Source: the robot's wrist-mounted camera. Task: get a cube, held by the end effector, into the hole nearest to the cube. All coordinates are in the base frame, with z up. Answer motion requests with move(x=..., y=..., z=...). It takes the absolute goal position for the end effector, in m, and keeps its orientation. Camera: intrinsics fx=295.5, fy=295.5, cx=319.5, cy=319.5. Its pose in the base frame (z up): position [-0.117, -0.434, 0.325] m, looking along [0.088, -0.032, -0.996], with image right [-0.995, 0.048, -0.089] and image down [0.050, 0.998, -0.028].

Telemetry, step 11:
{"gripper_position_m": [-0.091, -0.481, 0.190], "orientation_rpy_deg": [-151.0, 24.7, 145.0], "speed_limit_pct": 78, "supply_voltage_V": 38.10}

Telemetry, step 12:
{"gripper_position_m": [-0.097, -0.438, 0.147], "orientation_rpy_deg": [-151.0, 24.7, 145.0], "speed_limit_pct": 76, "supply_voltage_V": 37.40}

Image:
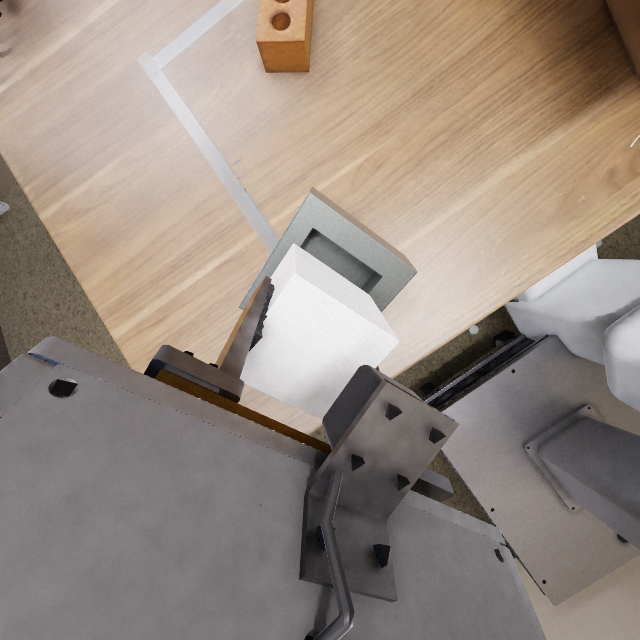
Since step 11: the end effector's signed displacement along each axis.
[-0.006, 0.043, -0.043]
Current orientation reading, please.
[-151.0, 24.7, 145.0]
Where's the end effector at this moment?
[-0.097, -0.438, 0.147]
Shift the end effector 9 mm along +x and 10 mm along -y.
move(x=-0.088, y=-0.448, z=0.147)
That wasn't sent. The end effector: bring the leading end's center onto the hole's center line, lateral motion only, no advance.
move(x=-0.110, y=-0.440, z=0.148)
